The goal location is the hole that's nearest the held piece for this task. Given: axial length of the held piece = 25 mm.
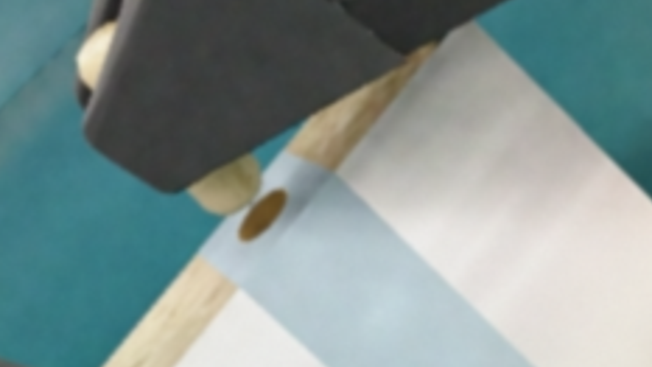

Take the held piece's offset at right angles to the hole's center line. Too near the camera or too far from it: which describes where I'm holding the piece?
Too near the camera.
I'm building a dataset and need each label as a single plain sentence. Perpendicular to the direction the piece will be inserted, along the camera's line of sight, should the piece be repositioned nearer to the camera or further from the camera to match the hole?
It should be repositioned further from the camera.
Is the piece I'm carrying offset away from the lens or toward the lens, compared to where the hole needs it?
It's offset toward the lens.
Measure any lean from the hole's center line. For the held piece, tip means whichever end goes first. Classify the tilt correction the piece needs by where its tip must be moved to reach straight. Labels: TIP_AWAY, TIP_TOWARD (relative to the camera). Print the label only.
TIP_TOWARD
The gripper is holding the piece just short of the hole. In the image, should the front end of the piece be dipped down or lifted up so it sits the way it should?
up
